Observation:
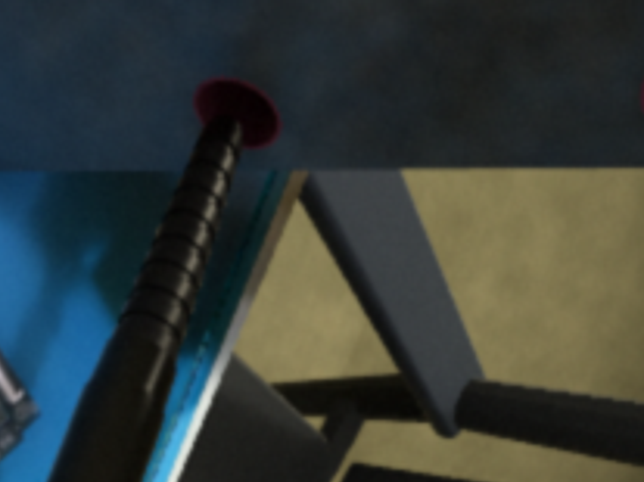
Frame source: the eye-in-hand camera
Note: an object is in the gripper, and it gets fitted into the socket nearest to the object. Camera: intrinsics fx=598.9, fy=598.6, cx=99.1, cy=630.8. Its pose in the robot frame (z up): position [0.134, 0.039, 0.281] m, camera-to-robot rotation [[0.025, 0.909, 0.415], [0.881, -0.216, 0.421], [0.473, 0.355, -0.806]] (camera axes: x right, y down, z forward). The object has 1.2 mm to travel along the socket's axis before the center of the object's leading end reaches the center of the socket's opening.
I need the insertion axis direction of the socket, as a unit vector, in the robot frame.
[-0.90, 0.44, 0.00]
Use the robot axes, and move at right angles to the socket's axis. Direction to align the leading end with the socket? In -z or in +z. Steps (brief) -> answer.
Move right ≈ 0.7 mm, along [0.39, 0.78, 0.49]
Move away from the camera ≈ -2.1 mm, along [0.22, 0.44, -0.87]
z: 0.7 × 0.49 + -2.1 × -0.87 = 2.2 mm
Answer: +z
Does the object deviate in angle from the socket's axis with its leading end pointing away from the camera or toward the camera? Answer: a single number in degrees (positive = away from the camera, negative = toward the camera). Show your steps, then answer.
If it were straight, the object would be seen about 60° from end-on
It's seen about 45° from end-on
Its back end leans 60 - 45 = 15° toward the camera, so its leading end points away from the camera
Answer: 15
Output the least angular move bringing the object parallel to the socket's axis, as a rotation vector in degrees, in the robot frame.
[6, 12, 7]
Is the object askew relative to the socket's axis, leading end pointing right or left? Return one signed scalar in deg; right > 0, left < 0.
-1
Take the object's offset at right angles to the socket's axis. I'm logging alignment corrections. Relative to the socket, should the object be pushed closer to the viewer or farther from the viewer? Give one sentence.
It should be pushed closer to the viewer.
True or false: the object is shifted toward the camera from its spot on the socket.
False
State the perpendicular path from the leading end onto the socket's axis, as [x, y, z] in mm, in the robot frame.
[-0.2, -0.3, 2.1]
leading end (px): [225, 131]
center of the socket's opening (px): [236, 115]
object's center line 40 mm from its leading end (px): [130, 386]
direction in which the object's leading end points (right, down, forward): [0.34, -0.94, 0.08]
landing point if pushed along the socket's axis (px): [228, 122]
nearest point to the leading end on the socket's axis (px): [233, 124]
